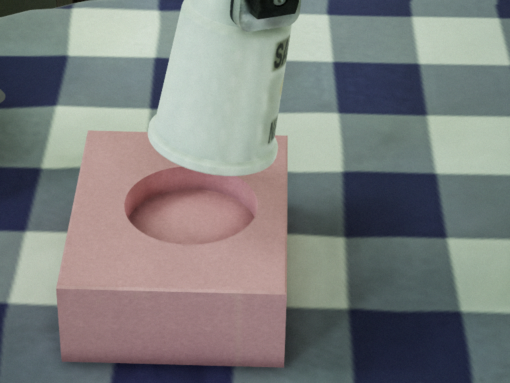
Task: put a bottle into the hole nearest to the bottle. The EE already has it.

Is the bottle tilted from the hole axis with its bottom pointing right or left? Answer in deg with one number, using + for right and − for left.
-10
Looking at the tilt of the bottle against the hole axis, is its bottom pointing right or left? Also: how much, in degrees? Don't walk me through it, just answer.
left, 10°
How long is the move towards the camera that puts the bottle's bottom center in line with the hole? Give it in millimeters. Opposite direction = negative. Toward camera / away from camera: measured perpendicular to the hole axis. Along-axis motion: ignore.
+2.3
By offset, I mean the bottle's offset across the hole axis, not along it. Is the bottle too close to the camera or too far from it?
Too far
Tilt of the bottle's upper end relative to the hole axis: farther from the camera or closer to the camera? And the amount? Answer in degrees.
farther, 6°
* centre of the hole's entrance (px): (191, 203)
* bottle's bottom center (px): (212, 144)
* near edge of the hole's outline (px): (190, 244)
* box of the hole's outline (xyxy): [124, 166, 257, 244]
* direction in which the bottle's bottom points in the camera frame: [-0.18, 0.86, 0.48]
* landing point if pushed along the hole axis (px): (212, 200)
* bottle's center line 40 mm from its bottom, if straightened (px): (212, 43)
